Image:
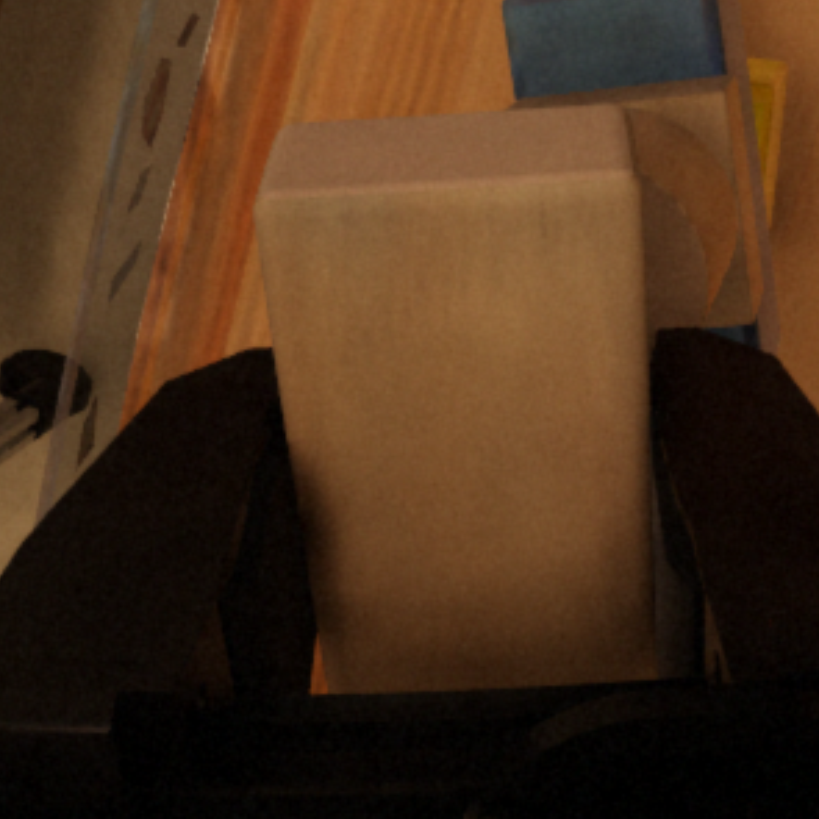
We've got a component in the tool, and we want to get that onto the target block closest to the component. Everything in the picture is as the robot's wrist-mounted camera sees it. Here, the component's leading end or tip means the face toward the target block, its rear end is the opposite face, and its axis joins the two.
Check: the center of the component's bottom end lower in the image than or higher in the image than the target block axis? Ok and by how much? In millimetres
lower, 2.6 mm

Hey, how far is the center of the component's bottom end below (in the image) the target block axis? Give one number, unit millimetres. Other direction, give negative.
2.6

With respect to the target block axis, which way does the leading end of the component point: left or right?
left

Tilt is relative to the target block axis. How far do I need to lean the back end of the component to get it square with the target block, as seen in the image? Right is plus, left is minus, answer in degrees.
-14°

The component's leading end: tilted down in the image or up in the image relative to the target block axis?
up

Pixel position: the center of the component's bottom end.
x=478, y=427

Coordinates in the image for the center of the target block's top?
x=577, y=280

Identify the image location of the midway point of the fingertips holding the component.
x=478, y=442

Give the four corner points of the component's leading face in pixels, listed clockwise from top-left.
x=273, y=118, x=629, y=95, x=649, y=676, x=355, y=690

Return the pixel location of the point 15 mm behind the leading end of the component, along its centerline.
x=476, y=527

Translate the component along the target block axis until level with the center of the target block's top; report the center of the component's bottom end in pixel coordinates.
x=570, y=303

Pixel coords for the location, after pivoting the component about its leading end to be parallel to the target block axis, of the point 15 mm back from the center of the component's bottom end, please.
x=431, y=489
